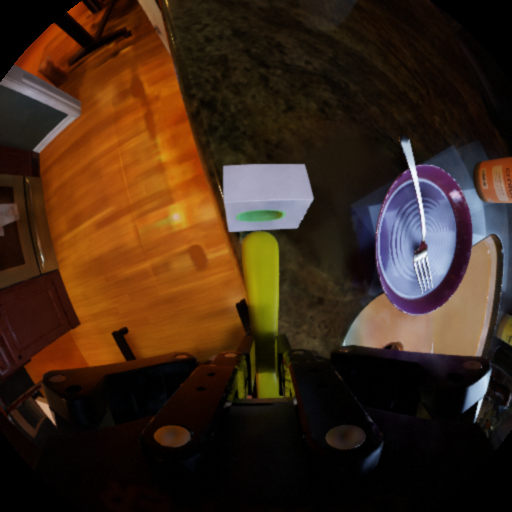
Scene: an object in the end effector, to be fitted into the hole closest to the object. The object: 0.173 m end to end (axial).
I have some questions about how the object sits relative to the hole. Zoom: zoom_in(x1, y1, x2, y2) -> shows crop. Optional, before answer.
zoom_in(160, 160, 380, 380)
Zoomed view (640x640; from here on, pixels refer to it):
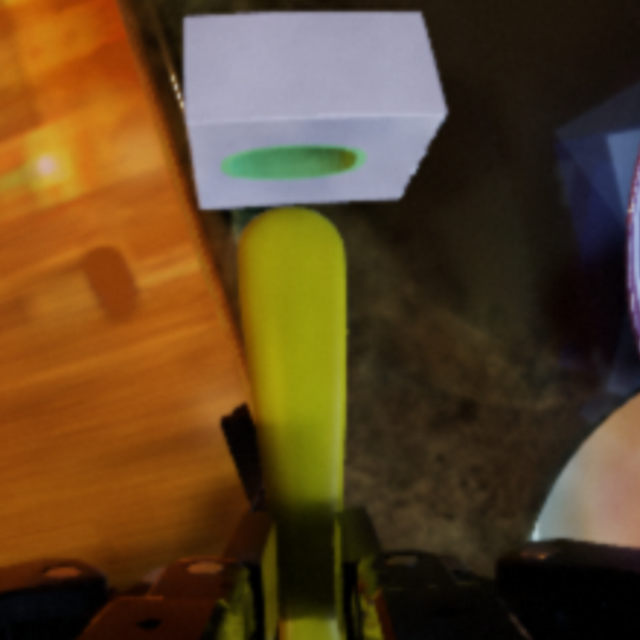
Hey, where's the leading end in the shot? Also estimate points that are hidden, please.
(288, 207)
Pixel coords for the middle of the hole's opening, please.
(294, 163)
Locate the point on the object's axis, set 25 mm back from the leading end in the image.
(293, 318)
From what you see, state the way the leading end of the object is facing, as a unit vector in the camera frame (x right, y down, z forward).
[-0.04, -0.96, 0.29]
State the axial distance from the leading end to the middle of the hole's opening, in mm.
11
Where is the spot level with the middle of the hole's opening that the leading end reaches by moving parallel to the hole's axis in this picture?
(283, 164)
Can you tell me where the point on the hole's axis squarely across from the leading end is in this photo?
(298, 206)
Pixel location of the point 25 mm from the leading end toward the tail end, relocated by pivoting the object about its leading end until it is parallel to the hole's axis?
(299, 318)
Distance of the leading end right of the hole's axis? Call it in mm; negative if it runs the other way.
-2
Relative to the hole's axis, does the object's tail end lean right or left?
Left
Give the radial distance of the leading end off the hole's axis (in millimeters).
2
